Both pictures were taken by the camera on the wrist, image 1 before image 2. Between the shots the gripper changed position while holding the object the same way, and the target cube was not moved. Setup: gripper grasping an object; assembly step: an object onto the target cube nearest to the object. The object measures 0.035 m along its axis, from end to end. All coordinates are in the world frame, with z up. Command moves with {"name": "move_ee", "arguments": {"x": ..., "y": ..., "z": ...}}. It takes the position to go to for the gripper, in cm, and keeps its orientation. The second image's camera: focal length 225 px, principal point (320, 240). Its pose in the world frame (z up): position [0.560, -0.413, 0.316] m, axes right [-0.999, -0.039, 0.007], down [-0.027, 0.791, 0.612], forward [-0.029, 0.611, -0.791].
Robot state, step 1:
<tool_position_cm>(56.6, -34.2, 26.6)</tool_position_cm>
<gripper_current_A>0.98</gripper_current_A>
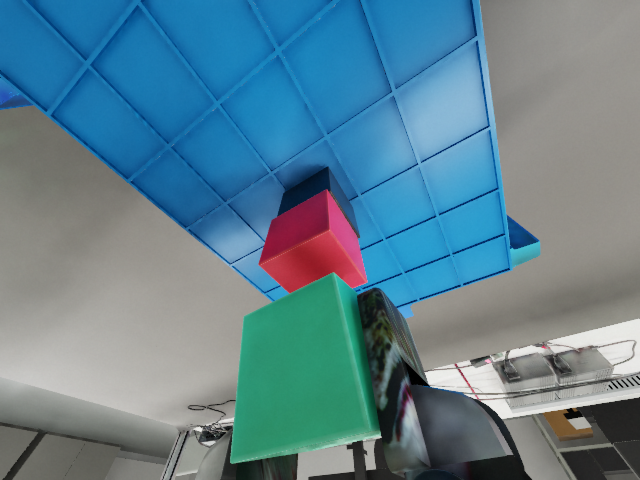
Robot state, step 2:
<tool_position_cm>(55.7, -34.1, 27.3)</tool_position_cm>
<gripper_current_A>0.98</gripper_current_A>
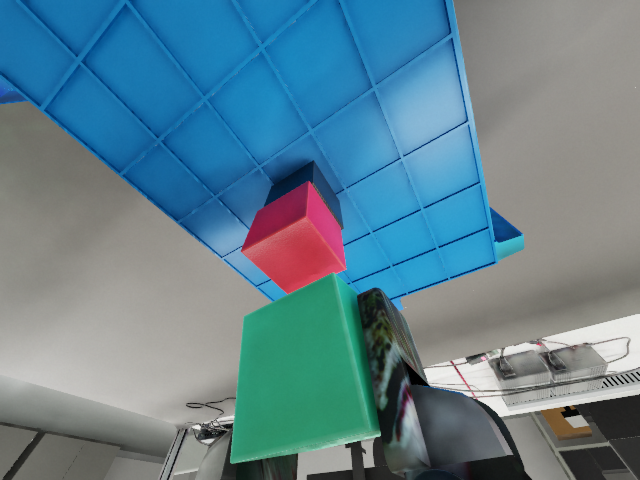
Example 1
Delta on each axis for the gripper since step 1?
(-0.9, 0.1, 0.7)

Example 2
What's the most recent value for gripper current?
0.98 A

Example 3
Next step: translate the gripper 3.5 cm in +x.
{"name": "move_ee", "arguments": {"x": 59.2, "y": -34.1, "z": 27.3}}
